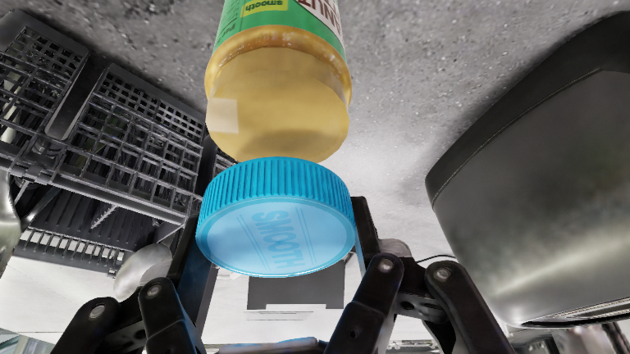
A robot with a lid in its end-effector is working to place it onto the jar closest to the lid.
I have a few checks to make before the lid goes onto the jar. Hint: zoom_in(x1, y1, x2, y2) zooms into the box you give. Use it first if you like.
zoom_in(110, 0, 450, 340)
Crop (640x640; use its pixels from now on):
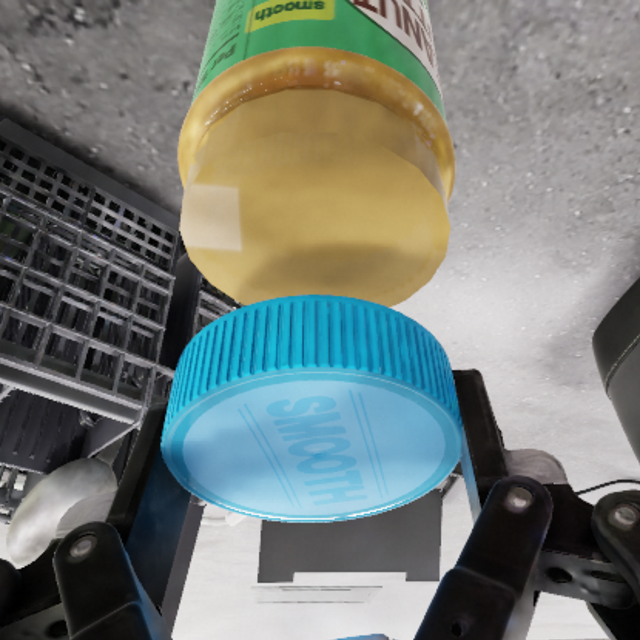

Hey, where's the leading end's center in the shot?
(317, 390)

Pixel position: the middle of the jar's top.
(317, 243)

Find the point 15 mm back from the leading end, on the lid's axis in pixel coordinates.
(317, 439)

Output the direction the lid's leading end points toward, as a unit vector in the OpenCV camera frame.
[-0.07, -0.75, 0.66]

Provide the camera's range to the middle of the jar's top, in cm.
15.1 cm

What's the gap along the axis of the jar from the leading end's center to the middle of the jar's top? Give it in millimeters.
26.2 mm

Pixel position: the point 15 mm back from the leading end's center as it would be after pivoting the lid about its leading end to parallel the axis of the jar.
(315, 443)

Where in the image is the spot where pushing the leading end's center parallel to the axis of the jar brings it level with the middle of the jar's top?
(319, 311)

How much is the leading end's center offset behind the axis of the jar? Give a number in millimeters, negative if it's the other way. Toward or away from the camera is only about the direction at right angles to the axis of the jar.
+28.0

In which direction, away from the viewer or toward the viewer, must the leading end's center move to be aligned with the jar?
toward

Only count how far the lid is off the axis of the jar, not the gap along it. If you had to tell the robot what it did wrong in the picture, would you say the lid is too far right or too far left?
I'd say it's too far right.

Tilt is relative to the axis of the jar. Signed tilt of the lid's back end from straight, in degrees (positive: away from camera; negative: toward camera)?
-7°

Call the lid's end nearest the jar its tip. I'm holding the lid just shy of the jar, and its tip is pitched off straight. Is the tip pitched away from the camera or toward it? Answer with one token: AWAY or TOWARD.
AWAY

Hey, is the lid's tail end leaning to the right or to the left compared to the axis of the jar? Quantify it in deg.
1° right
